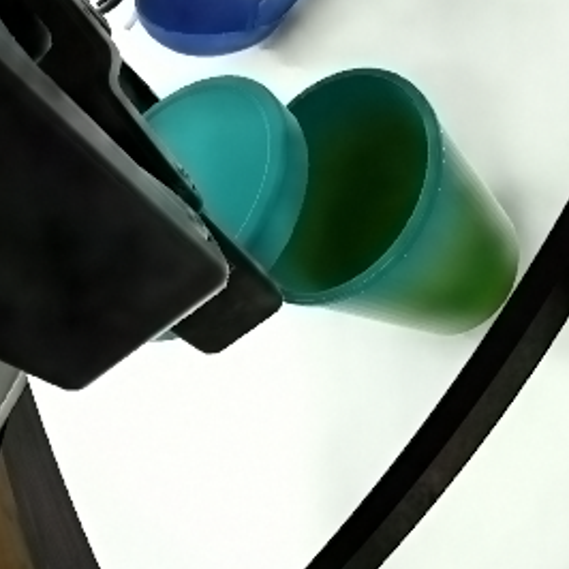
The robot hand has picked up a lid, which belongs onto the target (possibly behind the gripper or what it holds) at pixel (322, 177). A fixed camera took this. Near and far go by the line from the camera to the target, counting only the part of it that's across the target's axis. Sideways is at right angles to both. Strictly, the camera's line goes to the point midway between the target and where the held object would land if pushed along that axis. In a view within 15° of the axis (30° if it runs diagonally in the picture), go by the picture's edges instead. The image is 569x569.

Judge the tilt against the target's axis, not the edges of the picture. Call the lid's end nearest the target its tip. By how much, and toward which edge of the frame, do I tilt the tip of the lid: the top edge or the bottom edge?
9° toward the top edge
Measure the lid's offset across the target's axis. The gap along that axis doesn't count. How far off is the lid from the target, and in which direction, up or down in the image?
23.3 mm down
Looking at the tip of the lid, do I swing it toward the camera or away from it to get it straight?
Toward
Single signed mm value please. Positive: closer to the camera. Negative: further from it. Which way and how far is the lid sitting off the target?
-17.4
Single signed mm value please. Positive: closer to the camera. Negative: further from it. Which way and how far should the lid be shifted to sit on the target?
17.4
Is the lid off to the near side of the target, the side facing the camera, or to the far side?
far
